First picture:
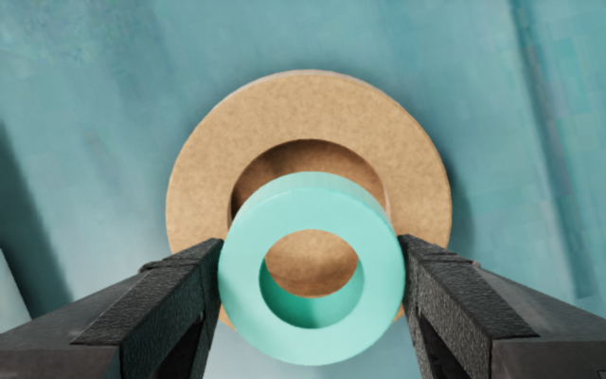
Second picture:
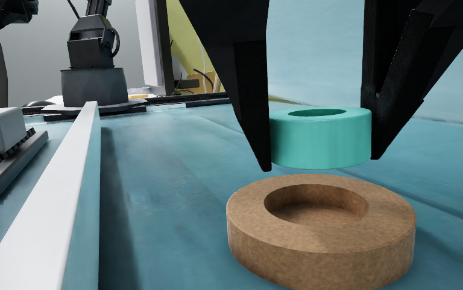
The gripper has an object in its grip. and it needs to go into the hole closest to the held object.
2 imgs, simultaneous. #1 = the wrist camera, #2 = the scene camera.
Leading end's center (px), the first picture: (311, 253)
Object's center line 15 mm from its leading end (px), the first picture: (311, 273)

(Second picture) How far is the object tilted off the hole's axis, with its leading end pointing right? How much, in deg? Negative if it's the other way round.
1

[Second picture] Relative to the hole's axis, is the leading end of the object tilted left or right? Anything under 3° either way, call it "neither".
neither
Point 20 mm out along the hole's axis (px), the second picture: (314, 160)
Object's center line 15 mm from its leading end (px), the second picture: (316, 121)
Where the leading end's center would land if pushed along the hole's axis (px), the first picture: (310, 227)
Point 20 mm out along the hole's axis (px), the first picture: (309, 242)
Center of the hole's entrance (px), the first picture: (308, 219)
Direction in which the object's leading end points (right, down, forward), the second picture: [0.08, 0.97, 0.21]

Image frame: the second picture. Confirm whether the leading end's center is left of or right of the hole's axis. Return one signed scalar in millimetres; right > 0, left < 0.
1.2

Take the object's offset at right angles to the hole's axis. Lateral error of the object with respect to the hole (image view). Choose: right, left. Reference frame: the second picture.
Right
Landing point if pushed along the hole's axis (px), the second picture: (317, 203)
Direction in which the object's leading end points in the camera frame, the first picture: [0.01, -0.22, 0.97]

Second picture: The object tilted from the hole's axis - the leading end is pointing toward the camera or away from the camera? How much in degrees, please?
Toward, 1°

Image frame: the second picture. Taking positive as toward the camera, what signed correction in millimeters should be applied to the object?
-2.0 mm

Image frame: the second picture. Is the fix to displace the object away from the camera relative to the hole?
Yes
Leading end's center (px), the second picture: (317, 155)
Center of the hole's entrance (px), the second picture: (314, 202)
